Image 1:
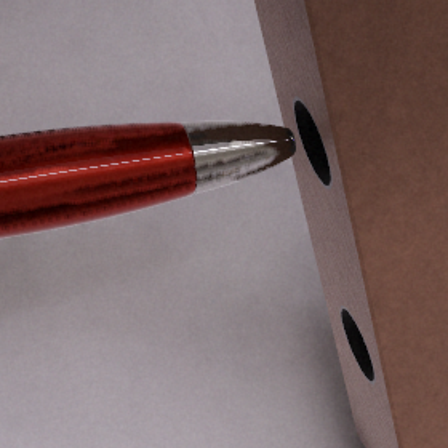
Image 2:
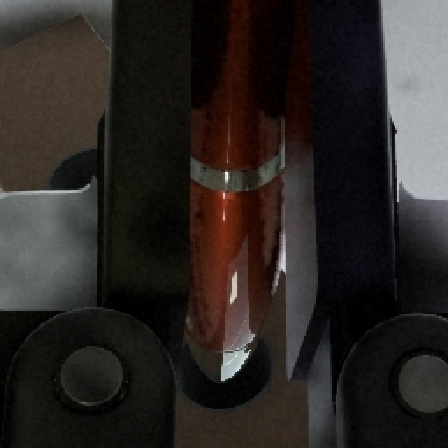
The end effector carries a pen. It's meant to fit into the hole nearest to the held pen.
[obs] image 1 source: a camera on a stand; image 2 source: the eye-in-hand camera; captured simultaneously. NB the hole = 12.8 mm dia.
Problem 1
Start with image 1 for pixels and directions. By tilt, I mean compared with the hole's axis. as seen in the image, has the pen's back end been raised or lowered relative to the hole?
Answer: it's been raised.
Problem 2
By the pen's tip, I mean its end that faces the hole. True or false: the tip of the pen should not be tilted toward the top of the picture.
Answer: False
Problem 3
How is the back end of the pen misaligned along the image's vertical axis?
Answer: Tilted up
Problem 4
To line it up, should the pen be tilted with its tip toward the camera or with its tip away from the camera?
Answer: Tilt it 4° with its tip toward the camera.
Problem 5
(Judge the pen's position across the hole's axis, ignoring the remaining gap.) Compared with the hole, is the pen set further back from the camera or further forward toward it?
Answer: Further forward
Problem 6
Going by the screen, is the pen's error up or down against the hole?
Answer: The error is up on the screen.
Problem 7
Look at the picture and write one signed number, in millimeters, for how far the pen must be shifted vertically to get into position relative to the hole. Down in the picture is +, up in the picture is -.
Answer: +1.2 mm
